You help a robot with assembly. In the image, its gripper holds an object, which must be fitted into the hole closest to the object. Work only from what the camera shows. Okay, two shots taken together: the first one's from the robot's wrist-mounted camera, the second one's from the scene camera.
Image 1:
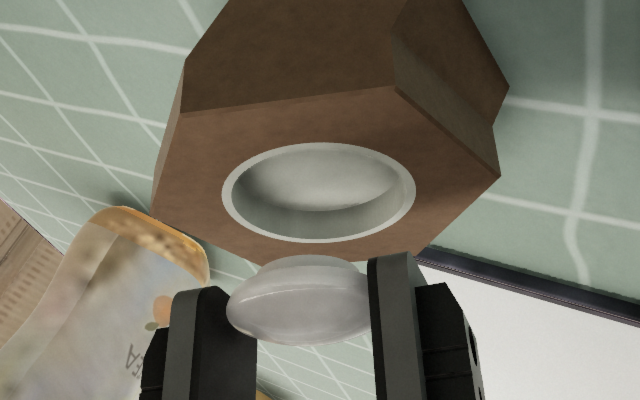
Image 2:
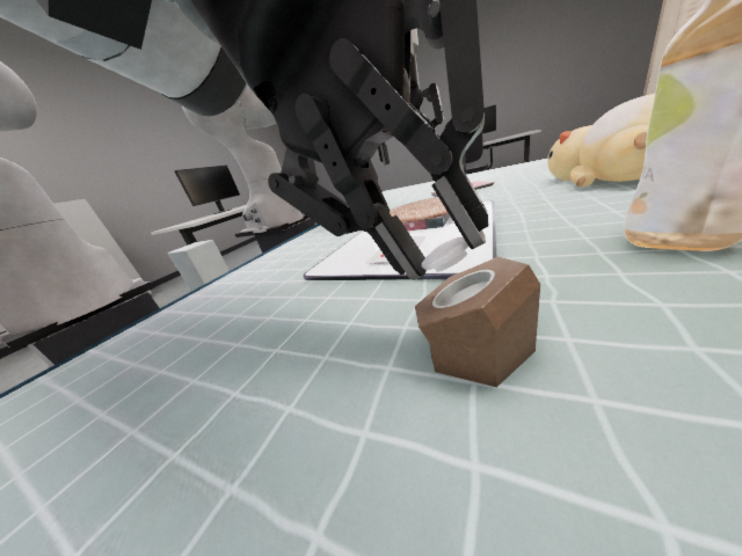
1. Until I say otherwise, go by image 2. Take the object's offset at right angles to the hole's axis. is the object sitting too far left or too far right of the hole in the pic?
too far right
